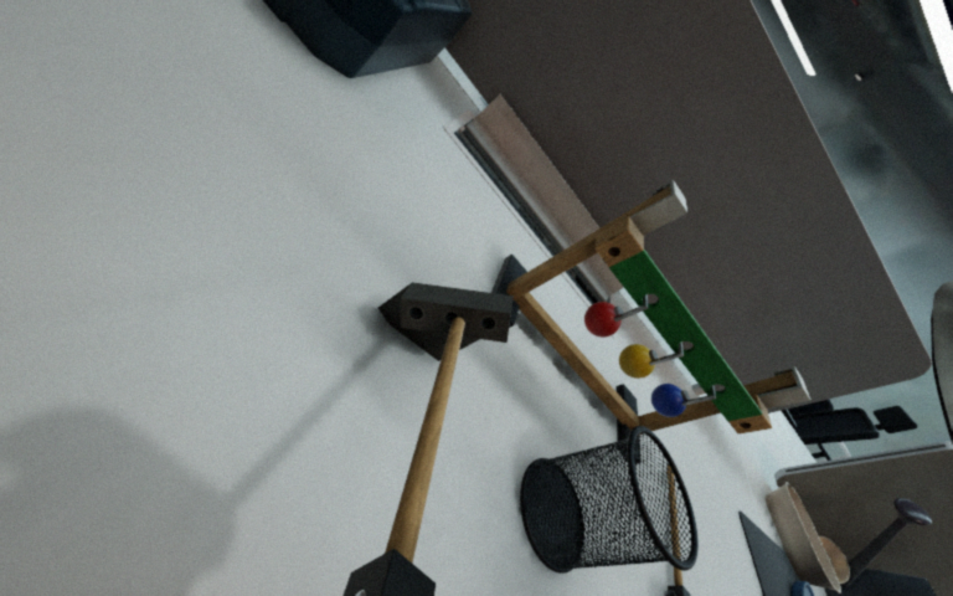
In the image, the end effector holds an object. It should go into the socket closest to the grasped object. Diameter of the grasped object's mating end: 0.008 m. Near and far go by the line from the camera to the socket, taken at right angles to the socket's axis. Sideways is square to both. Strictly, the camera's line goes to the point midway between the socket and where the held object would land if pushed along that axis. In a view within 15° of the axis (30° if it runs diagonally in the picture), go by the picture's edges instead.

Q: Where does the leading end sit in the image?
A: (458, 322)

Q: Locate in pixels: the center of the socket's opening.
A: (451, 318)

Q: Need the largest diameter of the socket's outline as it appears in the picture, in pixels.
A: 14 px

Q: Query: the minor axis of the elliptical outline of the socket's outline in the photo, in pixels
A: 12 px

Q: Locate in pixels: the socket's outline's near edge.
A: (454, 312)

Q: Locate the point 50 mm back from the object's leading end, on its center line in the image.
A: (447, 364)

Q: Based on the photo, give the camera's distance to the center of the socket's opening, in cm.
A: 25.2 cm

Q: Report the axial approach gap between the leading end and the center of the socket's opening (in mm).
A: 4 mm

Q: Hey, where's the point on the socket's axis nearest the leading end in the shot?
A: (450, 321)

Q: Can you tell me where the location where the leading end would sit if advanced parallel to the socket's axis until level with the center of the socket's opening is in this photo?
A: (459, 319)

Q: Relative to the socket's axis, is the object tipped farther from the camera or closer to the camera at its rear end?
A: Closer

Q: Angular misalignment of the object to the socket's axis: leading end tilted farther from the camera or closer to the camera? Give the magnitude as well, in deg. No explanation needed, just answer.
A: Farther, 4°

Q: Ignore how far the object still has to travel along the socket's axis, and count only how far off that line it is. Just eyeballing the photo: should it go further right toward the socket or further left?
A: It should go further left.

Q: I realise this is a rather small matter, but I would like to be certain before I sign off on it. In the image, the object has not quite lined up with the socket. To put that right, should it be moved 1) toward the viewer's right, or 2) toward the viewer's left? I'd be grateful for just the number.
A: 2
